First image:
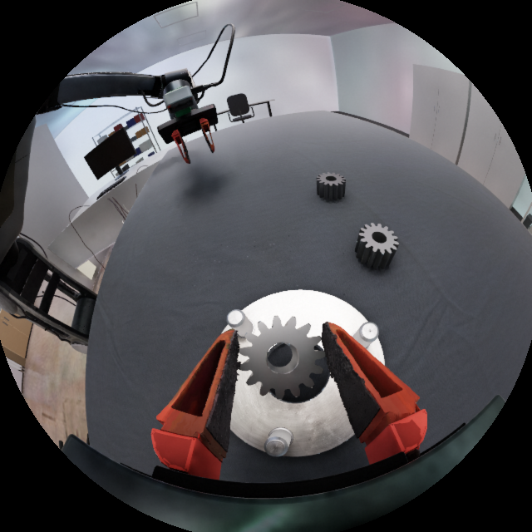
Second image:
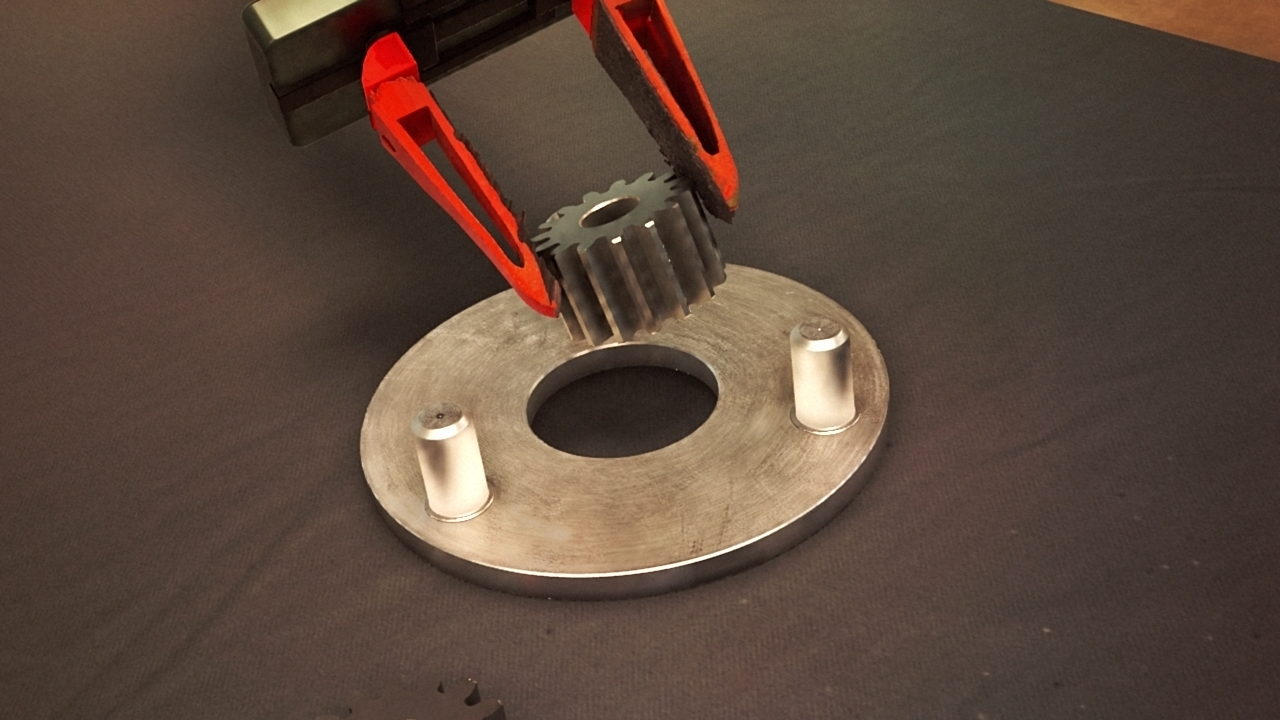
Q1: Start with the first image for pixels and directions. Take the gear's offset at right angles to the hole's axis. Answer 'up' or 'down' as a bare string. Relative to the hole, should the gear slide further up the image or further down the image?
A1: down
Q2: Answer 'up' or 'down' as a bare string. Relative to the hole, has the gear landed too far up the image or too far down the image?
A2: up
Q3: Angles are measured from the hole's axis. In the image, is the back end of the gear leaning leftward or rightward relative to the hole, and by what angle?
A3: Rightward, 9.4°
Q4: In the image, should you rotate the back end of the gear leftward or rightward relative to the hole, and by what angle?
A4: Leftward, 9.4°
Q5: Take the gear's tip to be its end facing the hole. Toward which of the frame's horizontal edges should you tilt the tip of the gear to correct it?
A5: Toward the bottom edge
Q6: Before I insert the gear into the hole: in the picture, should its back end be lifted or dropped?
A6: Lifted
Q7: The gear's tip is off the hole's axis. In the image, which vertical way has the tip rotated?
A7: Up
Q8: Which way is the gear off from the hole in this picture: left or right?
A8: left
